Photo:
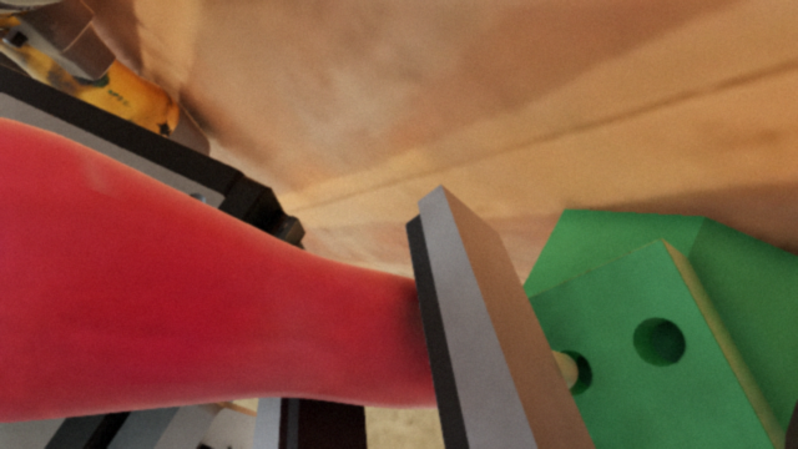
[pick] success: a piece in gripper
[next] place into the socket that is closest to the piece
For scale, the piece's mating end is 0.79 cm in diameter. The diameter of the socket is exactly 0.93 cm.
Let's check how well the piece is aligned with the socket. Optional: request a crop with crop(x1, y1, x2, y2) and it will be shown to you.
crop(510, 300, 640, 430)
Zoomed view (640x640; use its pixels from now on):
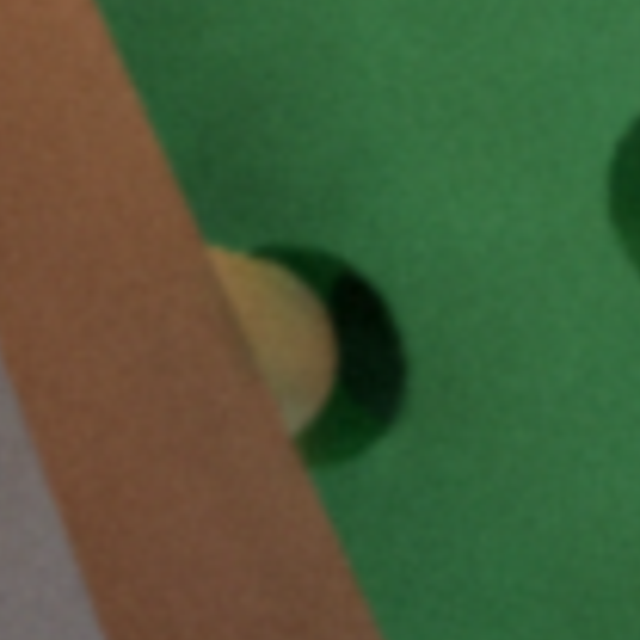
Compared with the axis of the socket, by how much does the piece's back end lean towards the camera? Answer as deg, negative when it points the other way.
-2
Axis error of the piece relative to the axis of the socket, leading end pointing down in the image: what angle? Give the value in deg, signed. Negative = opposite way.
8
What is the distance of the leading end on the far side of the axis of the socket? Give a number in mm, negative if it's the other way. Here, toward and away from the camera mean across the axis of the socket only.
1.6
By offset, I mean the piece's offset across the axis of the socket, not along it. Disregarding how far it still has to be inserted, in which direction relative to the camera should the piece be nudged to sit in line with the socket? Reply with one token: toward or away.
toward
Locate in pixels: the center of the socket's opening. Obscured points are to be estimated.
(294, 356)
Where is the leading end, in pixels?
(250, 351)
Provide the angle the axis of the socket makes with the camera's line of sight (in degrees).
19°
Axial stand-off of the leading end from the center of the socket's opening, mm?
0.7 mm
